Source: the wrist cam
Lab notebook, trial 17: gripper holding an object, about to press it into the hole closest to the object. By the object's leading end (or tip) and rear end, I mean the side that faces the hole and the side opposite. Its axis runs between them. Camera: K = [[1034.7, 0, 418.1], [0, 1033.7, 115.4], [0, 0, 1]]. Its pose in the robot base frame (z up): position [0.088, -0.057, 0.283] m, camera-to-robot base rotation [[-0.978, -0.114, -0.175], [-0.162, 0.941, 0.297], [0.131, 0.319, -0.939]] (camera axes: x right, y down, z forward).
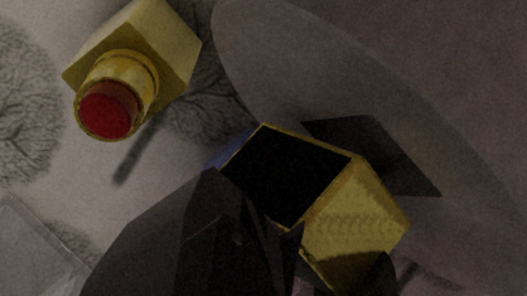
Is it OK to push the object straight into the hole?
Not yet. Roll the object 19.1 deg counterclockwise, as seen from its rear end. Shift the object 2.8 mm right and 2.6 mm toward the camera. Then slide it straight in.
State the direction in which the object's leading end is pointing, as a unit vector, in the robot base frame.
[-0.58, -0.66, -0.48]
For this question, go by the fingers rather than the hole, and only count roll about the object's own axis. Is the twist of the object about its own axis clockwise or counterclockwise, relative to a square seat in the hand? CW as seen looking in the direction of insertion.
clockwise
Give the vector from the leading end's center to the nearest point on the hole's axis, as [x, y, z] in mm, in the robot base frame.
[-2.4, -0.1, 3.0]
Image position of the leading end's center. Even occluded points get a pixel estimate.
(339, 169)
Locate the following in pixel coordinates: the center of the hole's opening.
(368, 157)
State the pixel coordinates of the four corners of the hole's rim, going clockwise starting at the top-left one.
(299, 122), (370, 113), (445, 197), (366, 194)
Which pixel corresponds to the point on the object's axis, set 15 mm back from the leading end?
(291, 223)
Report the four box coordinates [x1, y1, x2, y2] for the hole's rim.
[299, 113, 445, 197]
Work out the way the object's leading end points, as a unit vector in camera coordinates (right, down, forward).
[0.61, -0.71, 0.35]
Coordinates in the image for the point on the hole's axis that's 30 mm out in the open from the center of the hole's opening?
(270, 267)
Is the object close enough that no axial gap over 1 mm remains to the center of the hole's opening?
no
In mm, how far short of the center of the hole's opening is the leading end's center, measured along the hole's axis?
5.2 mm
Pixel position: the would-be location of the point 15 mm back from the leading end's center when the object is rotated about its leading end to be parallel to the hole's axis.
(290, 223)
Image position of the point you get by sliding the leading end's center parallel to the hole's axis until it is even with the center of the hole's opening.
(355, 151)
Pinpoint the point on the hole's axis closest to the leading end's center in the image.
(351, 175)
